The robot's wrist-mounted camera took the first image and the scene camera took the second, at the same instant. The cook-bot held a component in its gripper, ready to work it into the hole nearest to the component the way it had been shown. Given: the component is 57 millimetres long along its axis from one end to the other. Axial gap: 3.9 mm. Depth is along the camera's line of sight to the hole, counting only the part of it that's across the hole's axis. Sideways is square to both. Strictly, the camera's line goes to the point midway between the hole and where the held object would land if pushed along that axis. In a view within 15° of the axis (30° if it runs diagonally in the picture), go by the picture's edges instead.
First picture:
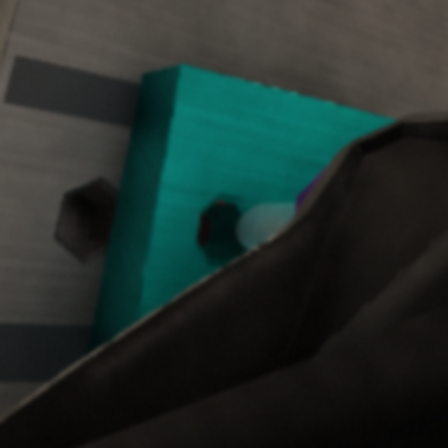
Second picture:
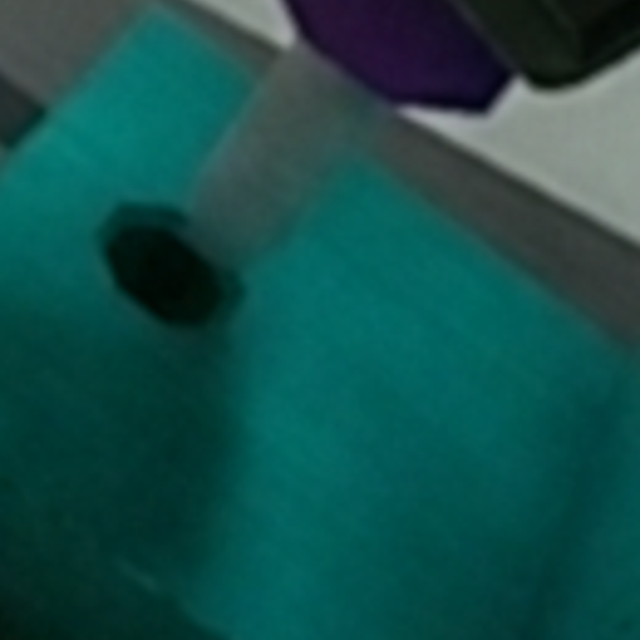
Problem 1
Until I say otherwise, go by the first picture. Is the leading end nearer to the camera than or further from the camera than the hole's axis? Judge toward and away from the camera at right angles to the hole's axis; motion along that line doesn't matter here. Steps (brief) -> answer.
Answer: The first picture: leading end at (248, 229), hole at (225, 229)
The second picture: leading end at (218, 243), hole at (172, 264)
Let g be the gap along the axis, d the offset away from the first picture's camera, and s the offset downward in the first picture
s ≈ -0.1 mm
In the first picture it looks 3.7 mm out along the axis: 0.56 g + 0.83 d = 3.7
In the second picture it looks 3.1 mm out along the axis: 0.77 g + 0.05 d - 0.64 s = 3.1
Solving: g = 3.8 mm, d = 1.9 mm
Answer: Further

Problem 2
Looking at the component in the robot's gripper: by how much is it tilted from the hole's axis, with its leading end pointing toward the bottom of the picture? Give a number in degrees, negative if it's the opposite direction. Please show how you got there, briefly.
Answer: Leading end at (248, 229)
10 mm back along its center line: (283, 229)
If it were straight, that would be at (284, 229)
The difference has a component of 0.3 px toward the bottom of the picture
At about 6.62 px/mm, that's 0.3 / 6.62 = 0.0 mm
Its tail end leans asin(0.0 / 10) = 0° that way
Answer: 0
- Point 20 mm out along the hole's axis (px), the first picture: (299, 230)
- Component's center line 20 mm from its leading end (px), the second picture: (358, 52)
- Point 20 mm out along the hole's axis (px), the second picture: (308, 78)
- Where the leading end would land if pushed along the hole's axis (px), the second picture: (193, 276)
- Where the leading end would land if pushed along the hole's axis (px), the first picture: (234, 229)
